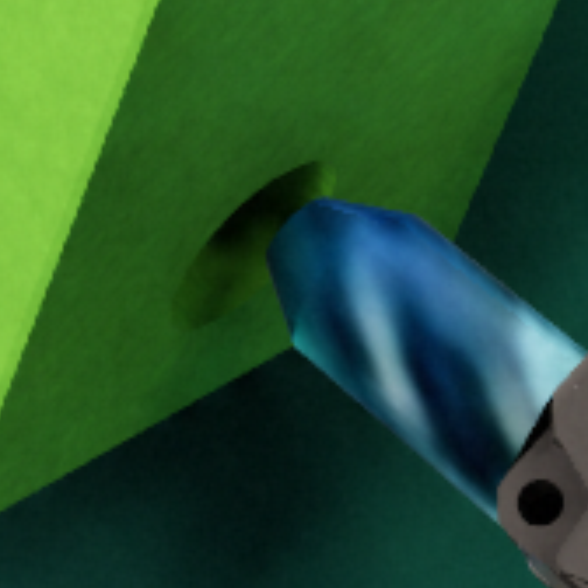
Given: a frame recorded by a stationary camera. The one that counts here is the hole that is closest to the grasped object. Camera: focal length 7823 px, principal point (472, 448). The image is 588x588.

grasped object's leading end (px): (297, 230)
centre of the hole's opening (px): (253, 245)
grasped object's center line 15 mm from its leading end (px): (453, 362)
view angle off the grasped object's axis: 64°
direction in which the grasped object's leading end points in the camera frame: [-0.70, -0.59, 0.41]
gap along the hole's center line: 0.3 cm
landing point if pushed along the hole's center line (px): (270, 205)
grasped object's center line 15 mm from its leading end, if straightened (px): (453, 374)
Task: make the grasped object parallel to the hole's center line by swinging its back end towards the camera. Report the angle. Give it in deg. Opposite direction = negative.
-6
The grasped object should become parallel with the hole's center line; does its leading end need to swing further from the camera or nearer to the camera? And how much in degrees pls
nearer, 6°
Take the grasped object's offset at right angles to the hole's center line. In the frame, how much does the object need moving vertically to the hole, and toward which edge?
3 mm, toward the bottom edge
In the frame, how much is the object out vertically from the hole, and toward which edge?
3 mm, toward the top edge
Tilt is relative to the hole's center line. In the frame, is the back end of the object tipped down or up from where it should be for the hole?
up
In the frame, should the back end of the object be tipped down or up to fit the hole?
down
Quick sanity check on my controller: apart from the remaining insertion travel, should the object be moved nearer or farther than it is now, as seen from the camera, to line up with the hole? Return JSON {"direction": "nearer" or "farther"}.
{"direction": "farther"}
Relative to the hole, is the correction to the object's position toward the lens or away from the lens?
Away from the lens
